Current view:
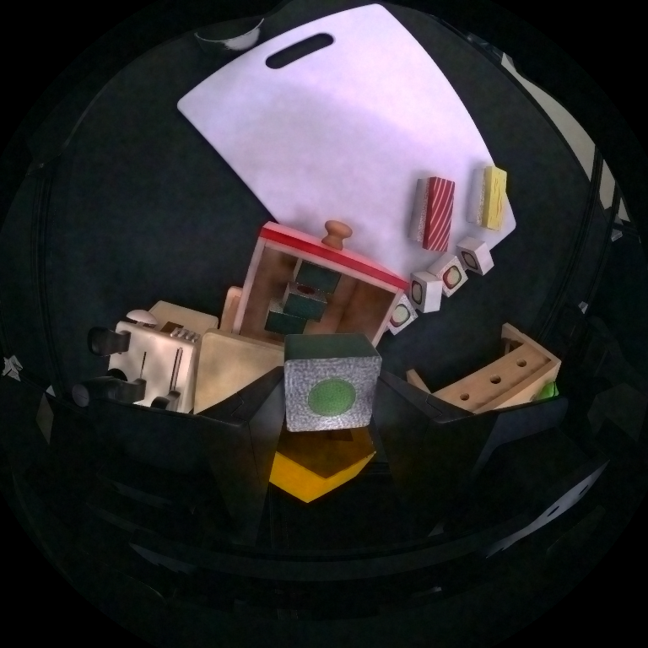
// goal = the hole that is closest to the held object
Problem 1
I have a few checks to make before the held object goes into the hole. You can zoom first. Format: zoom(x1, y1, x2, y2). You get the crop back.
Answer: zoom(210, 290, 430, 510)
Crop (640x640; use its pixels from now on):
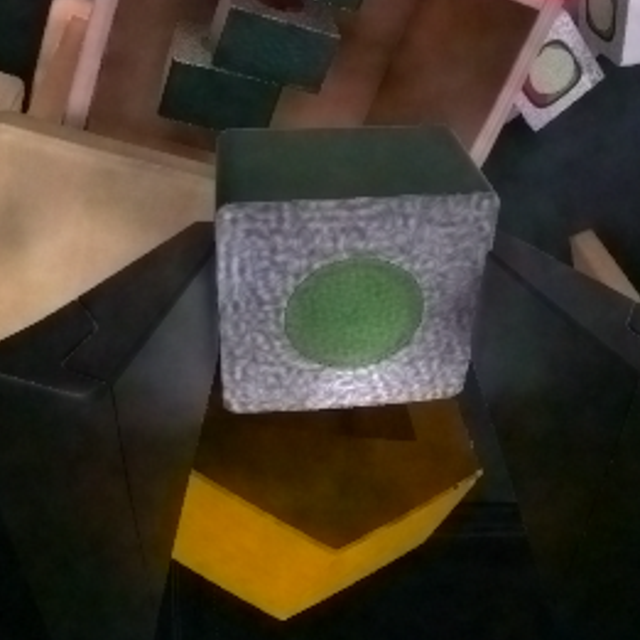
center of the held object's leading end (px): (336,361)
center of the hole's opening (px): (306,378)
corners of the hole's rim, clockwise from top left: (200,311), (389,345), (417,443), (202,415)
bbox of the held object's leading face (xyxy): [223, 313, 460, 415]
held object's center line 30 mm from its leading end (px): (344,202)
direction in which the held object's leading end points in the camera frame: [-0.03, 0.93, 0.37]
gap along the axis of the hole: 15.9 mm
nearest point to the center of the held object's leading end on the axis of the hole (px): (337,318)
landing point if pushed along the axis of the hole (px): (302,421)

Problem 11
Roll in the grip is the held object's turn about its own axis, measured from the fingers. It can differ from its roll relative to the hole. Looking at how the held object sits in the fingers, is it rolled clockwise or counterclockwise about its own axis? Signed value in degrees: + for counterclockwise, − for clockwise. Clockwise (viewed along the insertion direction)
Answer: 6

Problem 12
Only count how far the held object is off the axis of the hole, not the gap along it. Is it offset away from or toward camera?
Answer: Toward

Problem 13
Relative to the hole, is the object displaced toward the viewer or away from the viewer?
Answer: Toward the viewer

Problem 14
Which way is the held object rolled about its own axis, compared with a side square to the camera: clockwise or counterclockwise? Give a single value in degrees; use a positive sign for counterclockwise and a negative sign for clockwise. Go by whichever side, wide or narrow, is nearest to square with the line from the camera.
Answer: 10
